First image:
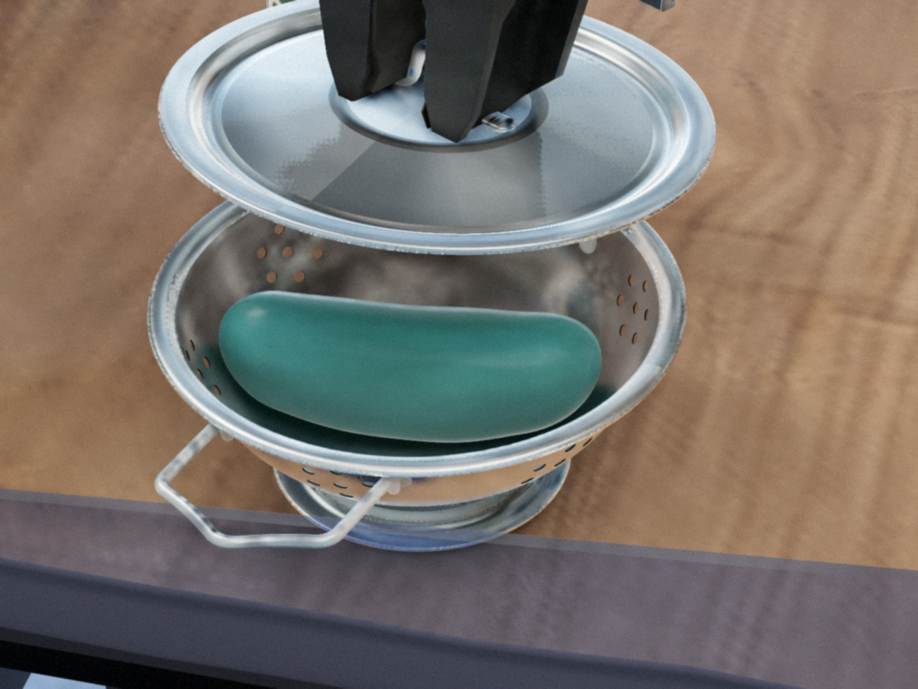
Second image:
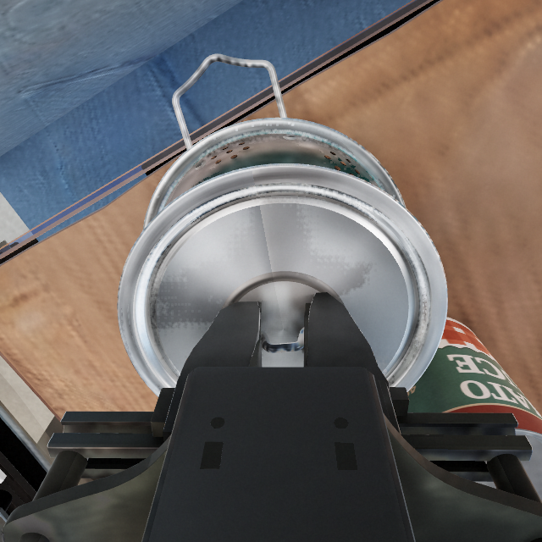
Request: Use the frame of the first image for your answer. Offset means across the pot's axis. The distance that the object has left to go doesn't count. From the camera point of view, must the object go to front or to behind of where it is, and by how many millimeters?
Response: To front, 6.5 mm
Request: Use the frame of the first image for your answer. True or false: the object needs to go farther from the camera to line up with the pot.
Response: False
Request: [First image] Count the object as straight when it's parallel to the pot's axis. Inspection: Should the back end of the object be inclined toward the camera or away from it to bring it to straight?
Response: The back end should be inclined 5.2° toward the camera.
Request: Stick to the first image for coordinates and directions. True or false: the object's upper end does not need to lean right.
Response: true
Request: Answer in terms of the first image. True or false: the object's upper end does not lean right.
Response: false
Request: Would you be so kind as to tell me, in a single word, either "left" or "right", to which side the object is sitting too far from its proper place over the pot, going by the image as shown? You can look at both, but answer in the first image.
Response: right
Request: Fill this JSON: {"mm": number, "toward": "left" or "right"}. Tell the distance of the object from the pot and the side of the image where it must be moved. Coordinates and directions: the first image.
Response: {"mm": 4.6, "toward": "left"}
